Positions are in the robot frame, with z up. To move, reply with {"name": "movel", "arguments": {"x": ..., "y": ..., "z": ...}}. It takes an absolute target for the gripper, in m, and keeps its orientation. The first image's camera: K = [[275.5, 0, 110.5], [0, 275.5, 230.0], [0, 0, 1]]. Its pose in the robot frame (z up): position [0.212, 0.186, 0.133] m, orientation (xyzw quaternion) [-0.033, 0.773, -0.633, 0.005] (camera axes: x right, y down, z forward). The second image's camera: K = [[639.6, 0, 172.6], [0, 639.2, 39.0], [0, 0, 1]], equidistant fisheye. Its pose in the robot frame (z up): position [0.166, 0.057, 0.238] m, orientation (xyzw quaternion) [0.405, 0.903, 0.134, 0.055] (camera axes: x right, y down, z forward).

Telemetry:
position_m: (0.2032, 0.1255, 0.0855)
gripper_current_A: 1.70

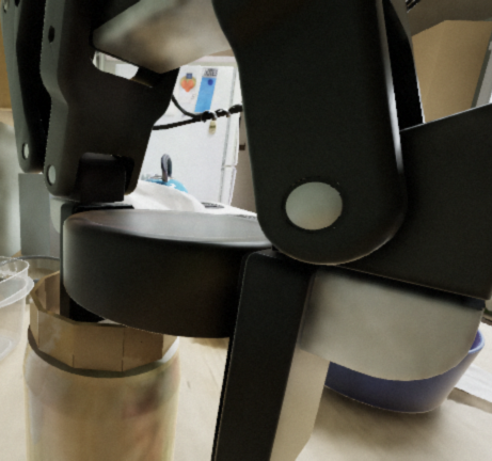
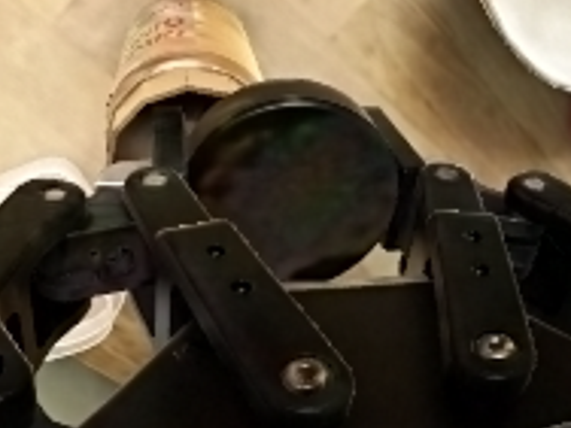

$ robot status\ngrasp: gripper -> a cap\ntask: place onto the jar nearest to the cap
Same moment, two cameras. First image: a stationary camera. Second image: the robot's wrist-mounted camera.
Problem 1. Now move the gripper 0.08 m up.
{"name": "movel", "arguments": {"x": 0.2032, "y": 0.1255, "z": 0.1655}}

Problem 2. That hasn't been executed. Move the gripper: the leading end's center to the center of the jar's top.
{"name": "movel", "arguments": {"x": 0.2183, "y": 0.1116, "z": 0.0773}}
